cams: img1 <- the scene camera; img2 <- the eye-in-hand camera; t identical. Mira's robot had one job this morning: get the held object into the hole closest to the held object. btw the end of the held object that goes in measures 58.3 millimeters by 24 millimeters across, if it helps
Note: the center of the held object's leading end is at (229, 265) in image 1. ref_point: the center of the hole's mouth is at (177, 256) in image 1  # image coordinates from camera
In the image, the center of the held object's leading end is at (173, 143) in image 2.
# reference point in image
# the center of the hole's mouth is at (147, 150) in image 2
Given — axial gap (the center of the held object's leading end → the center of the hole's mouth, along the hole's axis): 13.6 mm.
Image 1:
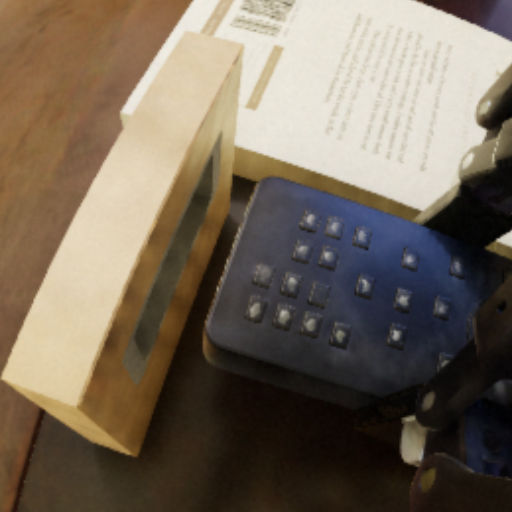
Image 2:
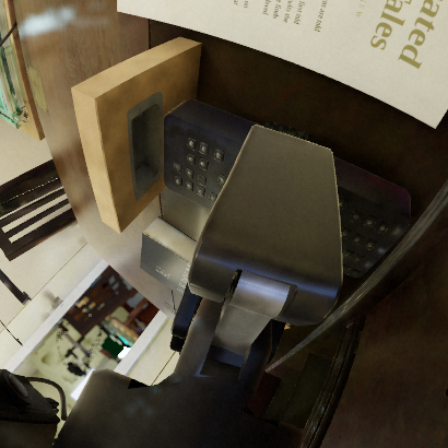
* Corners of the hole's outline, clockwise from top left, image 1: (213, 150), (212, 197), (144, 364), (133, 336)
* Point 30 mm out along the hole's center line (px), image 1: (279, 287)
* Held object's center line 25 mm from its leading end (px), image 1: (309, 290)
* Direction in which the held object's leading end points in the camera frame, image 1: [-0.95, -0.30, -0.07]
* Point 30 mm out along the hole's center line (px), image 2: (187, 170)
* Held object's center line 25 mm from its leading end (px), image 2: (209, 159)
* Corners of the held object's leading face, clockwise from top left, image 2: (162, 114), (185, 97), (181, 165), (163, 185)
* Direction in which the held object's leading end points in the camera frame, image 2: [-0.88, -0.40, 0.27]
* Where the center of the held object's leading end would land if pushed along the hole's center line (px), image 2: (155, 135)
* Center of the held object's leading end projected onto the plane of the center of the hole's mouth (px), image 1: (186, 252)
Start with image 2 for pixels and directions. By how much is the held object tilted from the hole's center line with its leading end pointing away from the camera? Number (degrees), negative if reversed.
-0.3
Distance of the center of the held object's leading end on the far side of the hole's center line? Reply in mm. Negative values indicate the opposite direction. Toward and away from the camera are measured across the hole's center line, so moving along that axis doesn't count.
1
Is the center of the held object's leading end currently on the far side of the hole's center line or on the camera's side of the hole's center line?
Far side
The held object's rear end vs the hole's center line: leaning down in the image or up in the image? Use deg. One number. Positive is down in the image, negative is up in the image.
-1.3
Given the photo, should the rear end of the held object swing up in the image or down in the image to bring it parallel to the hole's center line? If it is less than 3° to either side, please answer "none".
none
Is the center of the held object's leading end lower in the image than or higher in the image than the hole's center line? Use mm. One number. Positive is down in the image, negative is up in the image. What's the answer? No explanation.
-11
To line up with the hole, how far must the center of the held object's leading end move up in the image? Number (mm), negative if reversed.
-11
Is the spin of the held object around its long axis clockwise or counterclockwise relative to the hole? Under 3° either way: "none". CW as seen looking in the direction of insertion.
none
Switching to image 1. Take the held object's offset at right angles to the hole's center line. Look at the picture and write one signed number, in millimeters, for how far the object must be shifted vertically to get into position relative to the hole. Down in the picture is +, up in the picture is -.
+2 mm
